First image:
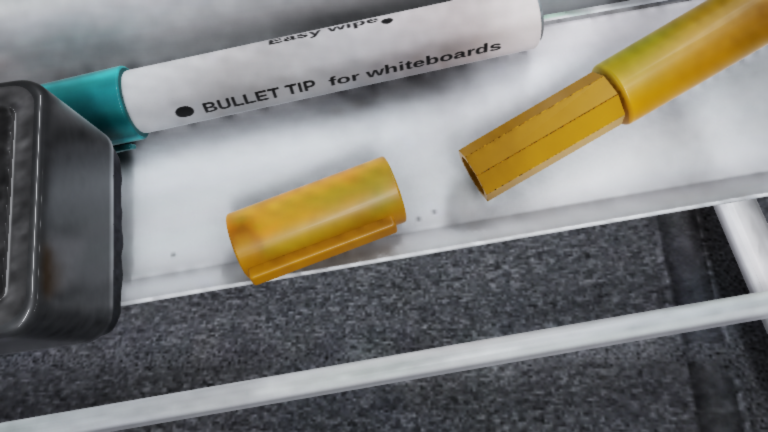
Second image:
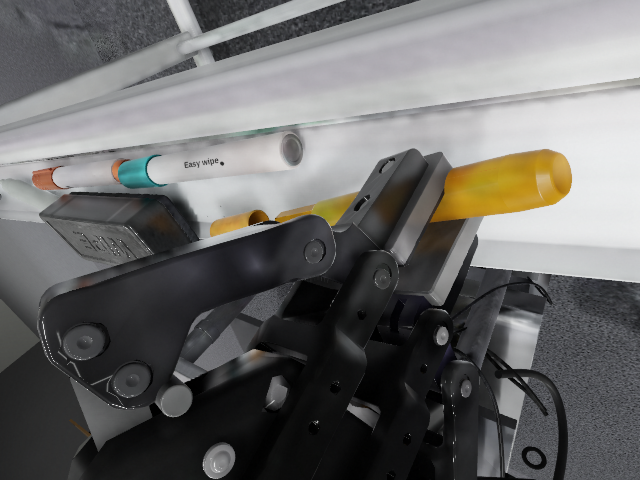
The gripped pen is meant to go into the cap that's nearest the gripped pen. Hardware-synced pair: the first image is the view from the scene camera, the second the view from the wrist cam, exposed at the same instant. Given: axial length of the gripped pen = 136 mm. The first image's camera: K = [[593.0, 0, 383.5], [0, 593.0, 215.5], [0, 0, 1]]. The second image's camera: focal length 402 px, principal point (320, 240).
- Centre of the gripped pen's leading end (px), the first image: (473, 175)
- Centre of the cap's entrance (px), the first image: (394, 188)
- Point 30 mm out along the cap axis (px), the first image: (513, 146)
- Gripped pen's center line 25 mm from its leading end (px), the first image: (566, 121)
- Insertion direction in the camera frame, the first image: [-0.94, 0.34, -0.08]
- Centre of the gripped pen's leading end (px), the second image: (285, 224)
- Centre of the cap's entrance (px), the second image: (259, 224)
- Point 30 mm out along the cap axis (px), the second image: (297, 217)
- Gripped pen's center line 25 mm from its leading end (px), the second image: (311, 219)
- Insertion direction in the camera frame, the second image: [-0.73, 0.09, 0.67]
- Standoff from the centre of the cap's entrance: 18.3 mm
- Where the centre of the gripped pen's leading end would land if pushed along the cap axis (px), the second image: (263, 228)
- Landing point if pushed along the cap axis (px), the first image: (399, 202)
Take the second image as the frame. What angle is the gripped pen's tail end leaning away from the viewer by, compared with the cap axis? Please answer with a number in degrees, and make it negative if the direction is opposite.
-13.1
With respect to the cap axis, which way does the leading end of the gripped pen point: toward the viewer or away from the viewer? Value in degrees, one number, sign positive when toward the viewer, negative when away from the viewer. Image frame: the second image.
-13.1
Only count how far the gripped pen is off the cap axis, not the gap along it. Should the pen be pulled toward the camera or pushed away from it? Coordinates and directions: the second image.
pulled
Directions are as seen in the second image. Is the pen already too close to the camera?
No
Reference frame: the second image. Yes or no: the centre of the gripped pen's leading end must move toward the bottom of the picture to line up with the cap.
No
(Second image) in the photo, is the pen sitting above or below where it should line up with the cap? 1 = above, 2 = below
2
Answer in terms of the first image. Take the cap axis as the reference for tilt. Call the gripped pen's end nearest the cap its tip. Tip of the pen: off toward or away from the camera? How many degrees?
Away, 7.7°
